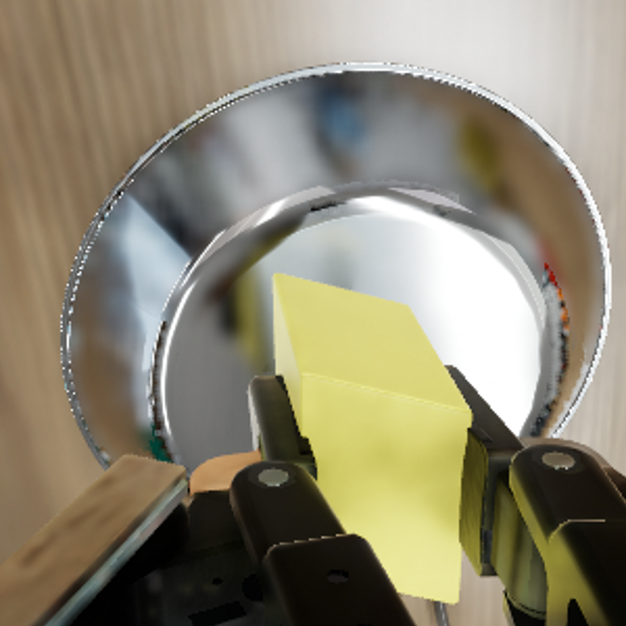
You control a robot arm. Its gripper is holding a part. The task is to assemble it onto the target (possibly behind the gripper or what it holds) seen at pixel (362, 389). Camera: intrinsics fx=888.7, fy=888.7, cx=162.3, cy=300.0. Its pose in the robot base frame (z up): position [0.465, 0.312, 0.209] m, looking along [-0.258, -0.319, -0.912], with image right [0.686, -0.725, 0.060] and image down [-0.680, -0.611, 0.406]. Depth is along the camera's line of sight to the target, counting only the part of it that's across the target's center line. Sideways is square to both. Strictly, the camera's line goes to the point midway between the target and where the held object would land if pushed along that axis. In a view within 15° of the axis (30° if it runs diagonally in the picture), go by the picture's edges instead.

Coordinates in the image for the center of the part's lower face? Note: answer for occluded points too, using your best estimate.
(340, 375)

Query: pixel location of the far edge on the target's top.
(434, 530)

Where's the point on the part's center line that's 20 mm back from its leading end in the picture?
(360, 428)

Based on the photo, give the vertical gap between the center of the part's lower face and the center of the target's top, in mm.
15.1

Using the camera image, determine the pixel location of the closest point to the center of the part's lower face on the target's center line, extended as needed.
(381, 425)

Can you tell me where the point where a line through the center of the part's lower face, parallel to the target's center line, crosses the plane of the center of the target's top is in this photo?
(324, 341)

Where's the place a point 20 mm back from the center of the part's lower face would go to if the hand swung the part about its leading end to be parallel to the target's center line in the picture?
(367, 427)

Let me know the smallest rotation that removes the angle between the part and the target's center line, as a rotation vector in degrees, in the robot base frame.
[2, 3, 0]

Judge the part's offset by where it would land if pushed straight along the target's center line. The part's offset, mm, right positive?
-2.6 mm

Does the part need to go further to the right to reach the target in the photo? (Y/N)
Y

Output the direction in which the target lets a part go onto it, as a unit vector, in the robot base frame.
[0.00, 0.00, -1.00]

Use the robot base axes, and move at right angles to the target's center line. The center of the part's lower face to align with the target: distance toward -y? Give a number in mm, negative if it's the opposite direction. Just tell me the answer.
15.4

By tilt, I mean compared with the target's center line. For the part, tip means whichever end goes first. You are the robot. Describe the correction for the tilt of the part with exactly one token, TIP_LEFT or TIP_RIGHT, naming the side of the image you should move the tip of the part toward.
TIP_LEFT

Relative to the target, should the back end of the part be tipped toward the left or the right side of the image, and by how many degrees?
Toward the right side, 4 degrees

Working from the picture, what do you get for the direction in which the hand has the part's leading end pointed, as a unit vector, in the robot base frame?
[0.05, -0.04, -1.00]

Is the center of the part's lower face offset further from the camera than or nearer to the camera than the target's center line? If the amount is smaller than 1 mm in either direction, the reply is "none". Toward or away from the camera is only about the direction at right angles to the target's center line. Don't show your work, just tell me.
nearer

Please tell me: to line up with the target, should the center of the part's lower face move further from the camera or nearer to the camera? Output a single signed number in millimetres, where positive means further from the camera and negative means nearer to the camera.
15.4

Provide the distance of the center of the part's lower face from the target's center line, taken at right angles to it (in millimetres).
15.6

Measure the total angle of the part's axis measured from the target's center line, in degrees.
4
